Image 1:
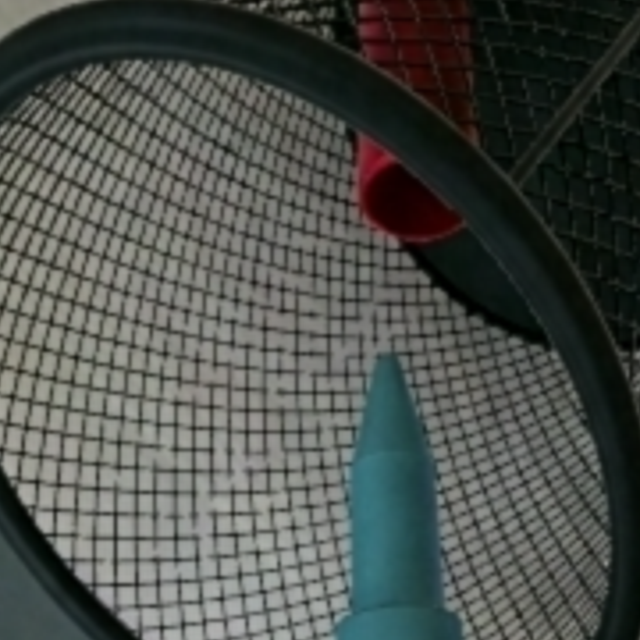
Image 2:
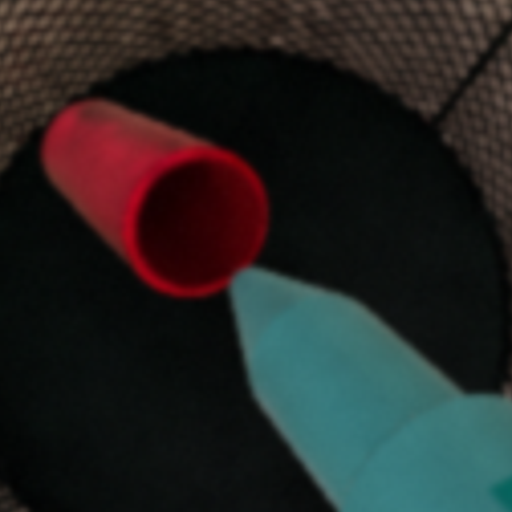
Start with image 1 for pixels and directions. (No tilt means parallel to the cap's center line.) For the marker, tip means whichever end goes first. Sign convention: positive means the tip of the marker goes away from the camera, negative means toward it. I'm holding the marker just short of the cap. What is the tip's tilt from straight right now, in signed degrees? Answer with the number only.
-7
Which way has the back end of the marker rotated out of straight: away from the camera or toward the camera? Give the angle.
Away from the camera, 7°
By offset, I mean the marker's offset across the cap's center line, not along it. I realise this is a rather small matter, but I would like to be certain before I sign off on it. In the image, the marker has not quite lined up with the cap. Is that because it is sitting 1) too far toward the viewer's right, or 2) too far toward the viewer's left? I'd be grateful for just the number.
2
